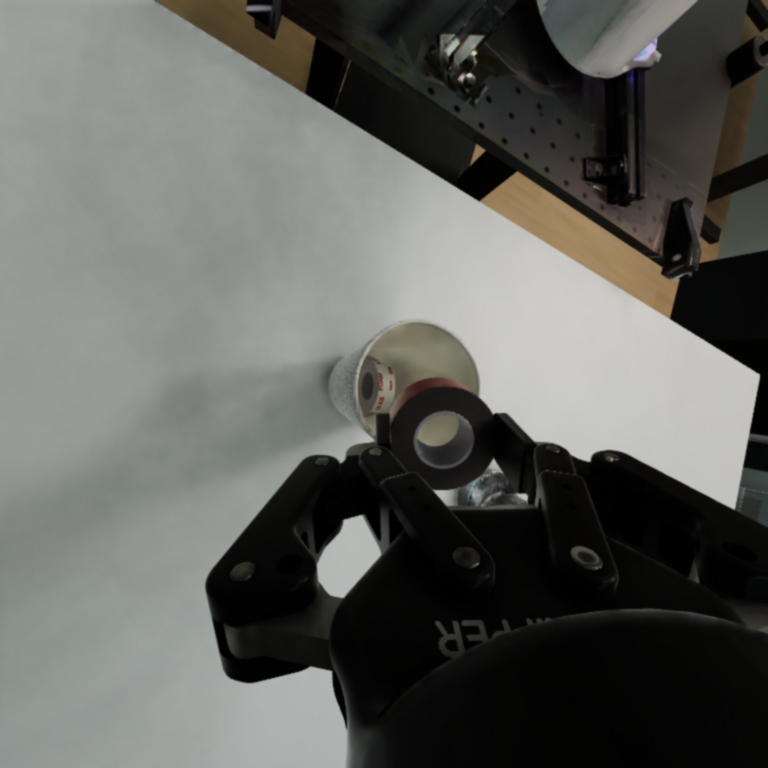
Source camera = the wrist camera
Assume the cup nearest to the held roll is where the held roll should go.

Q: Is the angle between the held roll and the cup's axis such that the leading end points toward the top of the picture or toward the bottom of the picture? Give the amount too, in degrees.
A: 13° up
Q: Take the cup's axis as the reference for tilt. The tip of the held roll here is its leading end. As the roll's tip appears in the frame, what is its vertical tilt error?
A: Tip tilted up
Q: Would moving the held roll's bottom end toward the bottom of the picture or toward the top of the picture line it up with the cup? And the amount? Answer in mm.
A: 19 mm up
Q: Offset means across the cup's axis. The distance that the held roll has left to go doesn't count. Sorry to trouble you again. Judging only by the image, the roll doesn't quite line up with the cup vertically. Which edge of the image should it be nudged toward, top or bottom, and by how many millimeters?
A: Top, 19 mm
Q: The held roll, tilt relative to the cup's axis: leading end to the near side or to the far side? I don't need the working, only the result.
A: far side
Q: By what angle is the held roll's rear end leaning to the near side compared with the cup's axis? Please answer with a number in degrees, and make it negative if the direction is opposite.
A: 18
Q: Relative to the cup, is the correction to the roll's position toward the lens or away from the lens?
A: Away from the lens
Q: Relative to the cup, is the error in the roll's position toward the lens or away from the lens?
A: Toward the lens
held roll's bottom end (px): (435, 424)
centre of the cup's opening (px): (422, 389)
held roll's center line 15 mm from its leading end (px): (440, 433)
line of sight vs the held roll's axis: 20°
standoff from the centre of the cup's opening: 24 mm
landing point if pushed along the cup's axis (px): (416, 420)
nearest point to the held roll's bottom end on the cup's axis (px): (442, 390)
